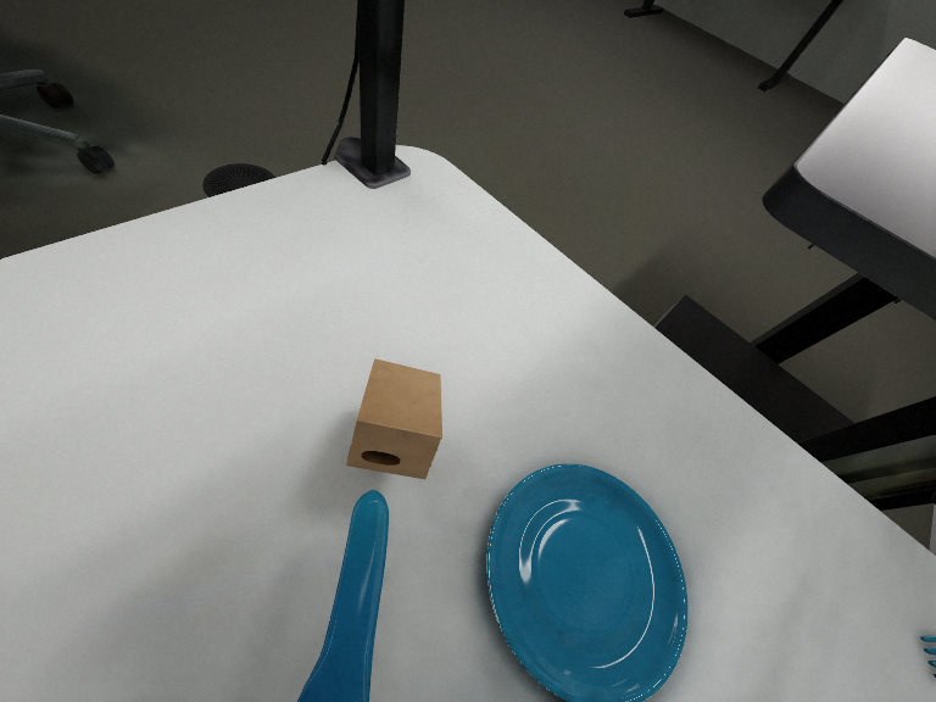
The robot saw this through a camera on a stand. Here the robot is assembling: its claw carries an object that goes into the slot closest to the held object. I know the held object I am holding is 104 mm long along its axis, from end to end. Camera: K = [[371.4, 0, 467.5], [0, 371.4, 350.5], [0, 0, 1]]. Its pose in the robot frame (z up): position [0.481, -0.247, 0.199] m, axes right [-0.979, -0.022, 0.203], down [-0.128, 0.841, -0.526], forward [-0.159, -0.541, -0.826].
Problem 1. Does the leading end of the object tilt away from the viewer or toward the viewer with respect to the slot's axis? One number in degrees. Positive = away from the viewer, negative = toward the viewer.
-5.4
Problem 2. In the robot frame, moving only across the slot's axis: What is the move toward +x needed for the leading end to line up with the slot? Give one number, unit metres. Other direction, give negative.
-0.0004
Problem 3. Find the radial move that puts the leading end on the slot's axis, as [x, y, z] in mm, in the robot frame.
[-0.4, -1.6, 2.8]
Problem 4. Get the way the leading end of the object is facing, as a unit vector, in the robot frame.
[0.01, -0.91, -0.41]
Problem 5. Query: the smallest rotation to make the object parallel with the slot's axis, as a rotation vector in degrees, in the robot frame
[5, 0, 0]
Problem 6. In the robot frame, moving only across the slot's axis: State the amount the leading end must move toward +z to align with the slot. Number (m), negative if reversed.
0.0028
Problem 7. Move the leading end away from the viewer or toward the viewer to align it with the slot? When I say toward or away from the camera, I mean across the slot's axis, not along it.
Toward
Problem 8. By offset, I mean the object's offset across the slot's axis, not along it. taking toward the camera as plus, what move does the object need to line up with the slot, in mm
+3.3 mm
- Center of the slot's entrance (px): [381, 458]
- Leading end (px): [374, 491]
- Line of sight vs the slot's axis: 44.2 degrees
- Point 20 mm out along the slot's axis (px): [373, 503]
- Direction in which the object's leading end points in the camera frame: [-0.07, -0.55, 0.83]
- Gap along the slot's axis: 0.0126 m
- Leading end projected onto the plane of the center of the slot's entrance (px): [379, 464]
